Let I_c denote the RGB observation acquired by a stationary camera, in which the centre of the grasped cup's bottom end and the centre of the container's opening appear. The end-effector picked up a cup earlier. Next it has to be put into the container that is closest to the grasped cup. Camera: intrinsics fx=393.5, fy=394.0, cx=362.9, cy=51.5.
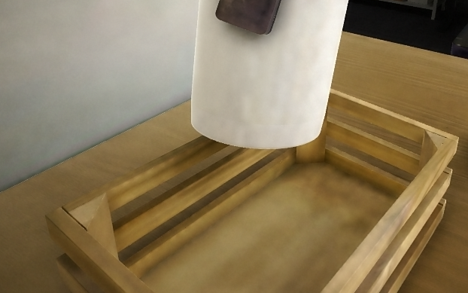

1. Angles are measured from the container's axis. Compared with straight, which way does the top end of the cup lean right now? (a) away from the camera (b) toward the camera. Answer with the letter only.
a

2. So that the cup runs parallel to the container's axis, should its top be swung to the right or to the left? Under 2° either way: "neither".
left

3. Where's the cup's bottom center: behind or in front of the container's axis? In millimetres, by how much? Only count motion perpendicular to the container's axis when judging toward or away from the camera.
behind, 24 mm

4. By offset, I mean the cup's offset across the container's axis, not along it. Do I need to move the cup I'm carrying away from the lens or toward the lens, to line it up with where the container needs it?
I need to move it toward the lens.
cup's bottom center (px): (258, 123)
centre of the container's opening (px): (294, 168)
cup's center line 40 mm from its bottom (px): (269, 47)
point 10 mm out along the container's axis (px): (294, 150)
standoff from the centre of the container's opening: 11 mm
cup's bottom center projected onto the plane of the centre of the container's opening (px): (258, 141)
